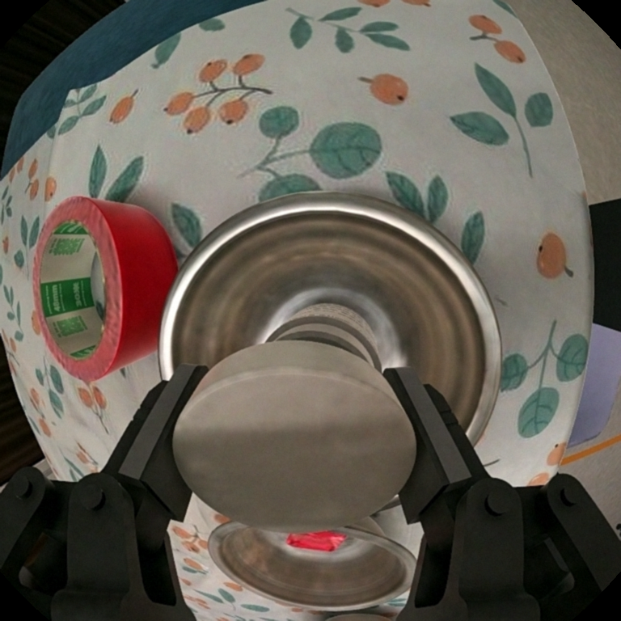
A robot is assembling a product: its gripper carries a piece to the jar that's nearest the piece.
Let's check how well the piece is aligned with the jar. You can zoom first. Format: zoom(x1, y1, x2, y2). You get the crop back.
zoom(180, 251, 550, 621)
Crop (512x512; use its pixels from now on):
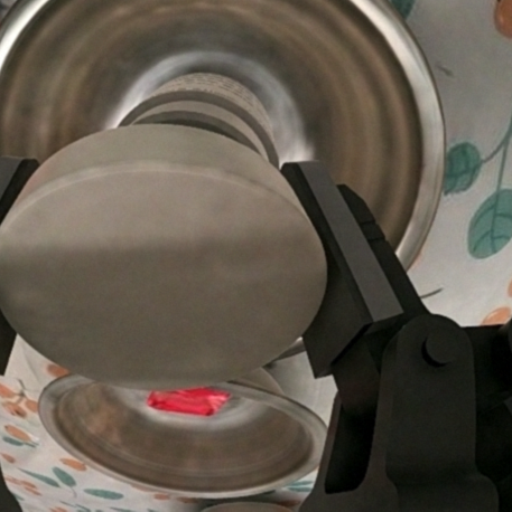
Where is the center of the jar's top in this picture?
(183, 197)
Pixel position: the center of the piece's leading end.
(158, 260)
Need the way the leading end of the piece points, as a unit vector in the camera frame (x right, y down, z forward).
[-0.03, -0.27, 0.96]
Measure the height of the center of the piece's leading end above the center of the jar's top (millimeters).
29.4
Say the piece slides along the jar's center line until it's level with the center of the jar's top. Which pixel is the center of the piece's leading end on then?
(184, 190)
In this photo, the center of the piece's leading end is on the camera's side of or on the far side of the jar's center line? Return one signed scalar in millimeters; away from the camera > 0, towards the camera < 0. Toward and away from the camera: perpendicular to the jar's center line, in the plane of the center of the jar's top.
-1.9
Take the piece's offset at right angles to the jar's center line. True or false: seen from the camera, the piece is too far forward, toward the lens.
True
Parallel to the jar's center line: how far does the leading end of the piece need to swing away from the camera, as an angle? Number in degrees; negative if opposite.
+2.7
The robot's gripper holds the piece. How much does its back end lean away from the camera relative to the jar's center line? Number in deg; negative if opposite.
+2.7
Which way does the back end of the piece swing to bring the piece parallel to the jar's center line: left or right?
Left
